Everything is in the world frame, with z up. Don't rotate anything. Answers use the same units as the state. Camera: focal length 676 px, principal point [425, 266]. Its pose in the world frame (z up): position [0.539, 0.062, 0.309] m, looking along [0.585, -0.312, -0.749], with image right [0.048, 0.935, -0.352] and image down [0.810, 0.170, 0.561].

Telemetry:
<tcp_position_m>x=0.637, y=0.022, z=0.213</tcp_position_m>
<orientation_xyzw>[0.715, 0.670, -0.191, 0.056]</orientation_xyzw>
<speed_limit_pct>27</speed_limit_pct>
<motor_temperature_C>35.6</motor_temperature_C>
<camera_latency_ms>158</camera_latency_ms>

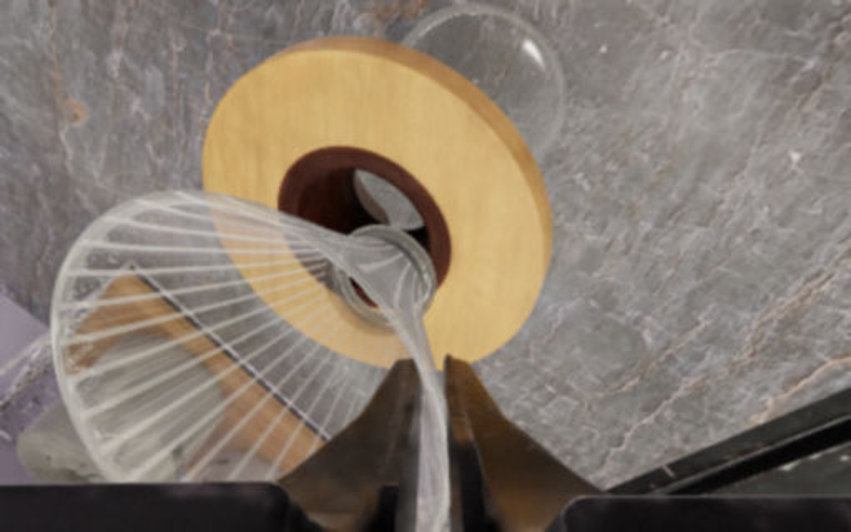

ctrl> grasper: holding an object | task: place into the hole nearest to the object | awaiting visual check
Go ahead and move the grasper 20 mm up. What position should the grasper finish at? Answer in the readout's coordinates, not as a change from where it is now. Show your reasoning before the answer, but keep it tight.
Now at x=0.637, y=0.022, z=0.213
Move by x=0.000, y=0.000, z=0.020
x: 0.637 + 0.000 = 0.637
y: 0.022 + 0.000 = 0.022
z: 0.213 + 0.020 = 0.233
Final answer: x=0.637, y=0.022, z=0.233
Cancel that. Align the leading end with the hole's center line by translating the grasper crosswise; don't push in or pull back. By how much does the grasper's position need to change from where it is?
x=-0.005, y=-0.014, z=0.000
